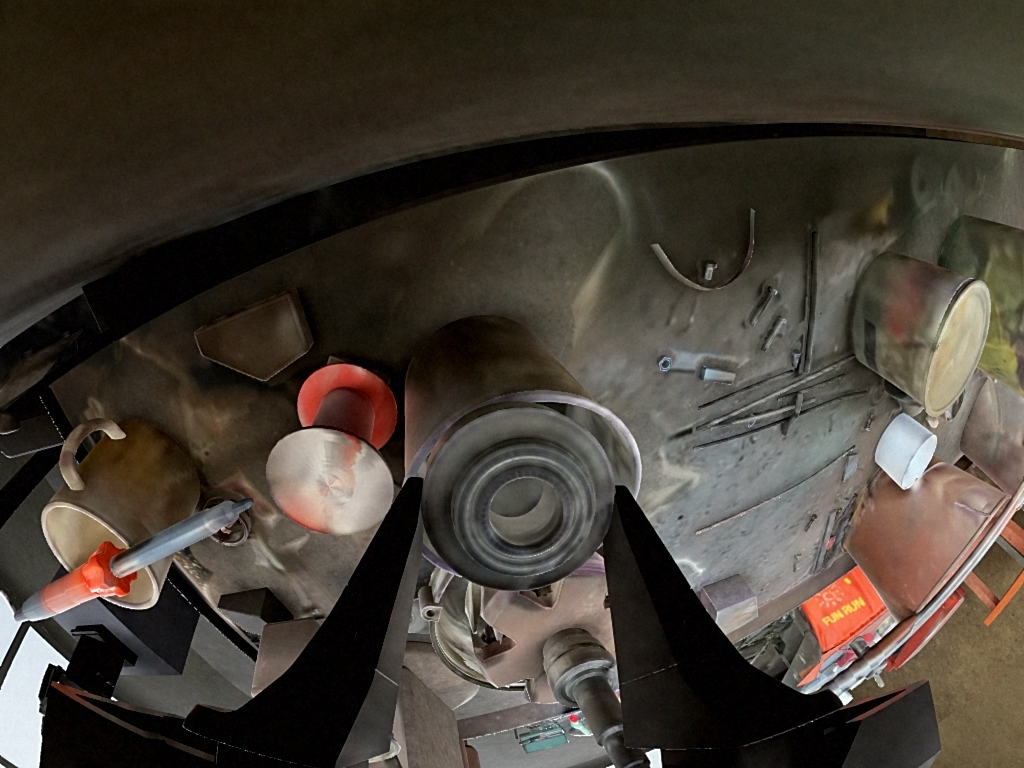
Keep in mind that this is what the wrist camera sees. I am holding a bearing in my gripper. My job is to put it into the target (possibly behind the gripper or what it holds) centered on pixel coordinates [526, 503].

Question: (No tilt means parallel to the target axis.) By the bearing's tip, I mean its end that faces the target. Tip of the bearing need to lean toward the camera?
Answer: Yes

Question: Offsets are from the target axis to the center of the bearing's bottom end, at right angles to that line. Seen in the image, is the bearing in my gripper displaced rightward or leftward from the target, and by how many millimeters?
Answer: Leftward, 2 mm

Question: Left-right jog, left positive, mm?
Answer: -2 mm

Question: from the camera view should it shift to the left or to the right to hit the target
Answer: to the right

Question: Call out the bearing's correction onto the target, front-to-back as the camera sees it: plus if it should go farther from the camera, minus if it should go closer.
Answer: +26 mm

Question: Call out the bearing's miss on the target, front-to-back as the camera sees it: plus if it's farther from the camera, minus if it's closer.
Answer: -26 mm

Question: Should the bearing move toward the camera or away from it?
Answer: away
